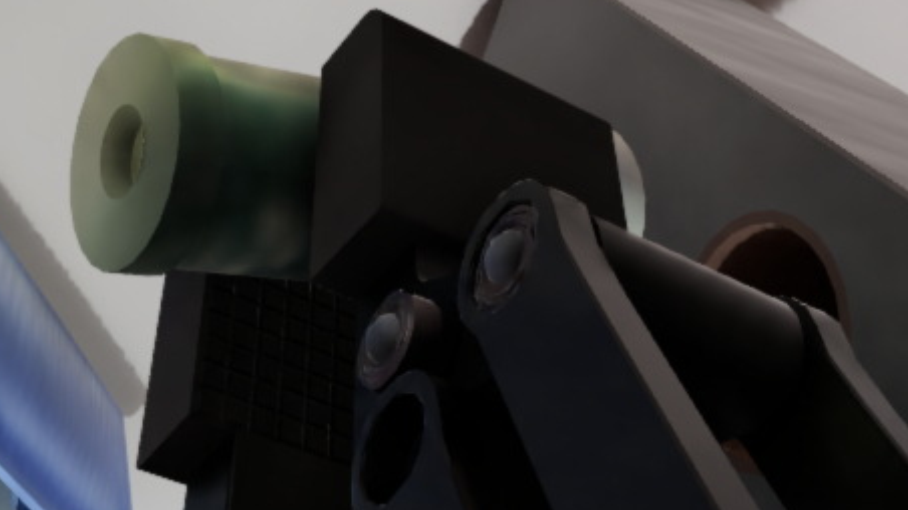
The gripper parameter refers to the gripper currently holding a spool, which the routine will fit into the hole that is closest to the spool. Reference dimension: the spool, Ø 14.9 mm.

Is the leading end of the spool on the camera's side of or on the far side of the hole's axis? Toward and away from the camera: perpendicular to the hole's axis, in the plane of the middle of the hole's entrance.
far side
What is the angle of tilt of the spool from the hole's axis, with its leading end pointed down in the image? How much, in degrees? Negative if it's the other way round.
-1
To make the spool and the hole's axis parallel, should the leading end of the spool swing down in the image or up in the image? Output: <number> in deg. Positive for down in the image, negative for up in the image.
1
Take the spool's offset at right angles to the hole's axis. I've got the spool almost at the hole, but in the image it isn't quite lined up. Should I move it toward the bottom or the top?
bottom
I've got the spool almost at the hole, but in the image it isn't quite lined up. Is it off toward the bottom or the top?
top
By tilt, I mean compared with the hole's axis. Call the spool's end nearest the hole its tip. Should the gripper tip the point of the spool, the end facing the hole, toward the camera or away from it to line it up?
Toward the camera
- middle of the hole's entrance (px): (756, 340)
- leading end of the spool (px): (574, 215)
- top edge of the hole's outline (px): (769, 223)
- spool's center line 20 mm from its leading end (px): (363, 186)
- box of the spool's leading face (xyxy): [510, 119, 645, 313]
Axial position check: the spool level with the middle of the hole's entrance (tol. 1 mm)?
no
